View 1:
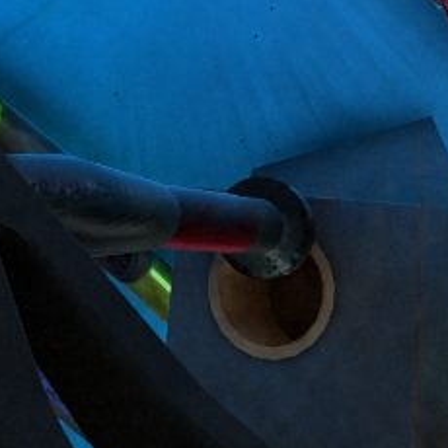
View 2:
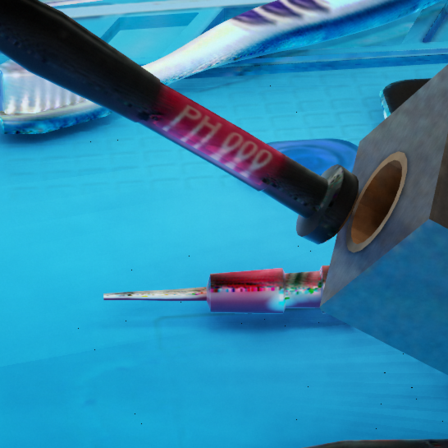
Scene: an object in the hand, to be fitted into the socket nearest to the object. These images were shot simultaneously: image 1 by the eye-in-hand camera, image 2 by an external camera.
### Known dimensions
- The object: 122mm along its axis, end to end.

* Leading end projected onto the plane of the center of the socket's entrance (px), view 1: [278, 229]
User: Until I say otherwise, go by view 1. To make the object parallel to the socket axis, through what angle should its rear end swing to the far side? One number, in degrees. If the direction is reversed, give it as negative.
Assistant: 1
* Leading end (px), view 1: [271, 227]
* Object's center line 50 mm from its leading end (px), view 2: [108, 75]
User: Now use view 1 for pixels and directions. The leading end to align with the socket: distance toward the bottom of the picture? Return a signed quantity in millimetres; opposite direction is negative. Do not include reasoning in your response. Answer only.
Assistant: 8.6
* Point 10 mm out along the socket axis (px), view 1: [243, 284]
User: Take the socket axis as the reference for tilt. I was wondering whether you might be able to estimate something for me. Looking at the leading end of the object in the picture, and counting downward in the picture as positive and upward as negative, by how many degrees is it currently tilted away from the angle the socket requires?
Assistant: -3°
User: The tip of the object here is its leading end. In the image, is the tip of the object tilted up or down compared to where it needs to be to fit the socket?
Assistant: up
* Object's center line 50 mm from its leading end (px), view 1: [117, 214]
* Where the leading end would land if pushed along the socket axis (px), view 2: [352, 218]
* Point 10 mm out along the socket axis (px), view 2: [329, 176]
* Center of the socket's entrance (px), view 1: [269, 288]
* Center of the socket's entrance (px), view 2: [376, 201]
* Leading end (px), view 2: [338, 211]
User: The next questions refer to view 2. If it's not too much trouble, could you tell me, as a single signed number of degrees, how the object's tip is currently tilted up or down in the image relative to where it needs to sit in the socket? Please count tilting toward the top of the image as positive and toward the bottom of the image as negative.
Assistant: -3°
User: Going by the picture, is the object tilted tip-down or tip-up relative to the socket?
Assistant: tip-down
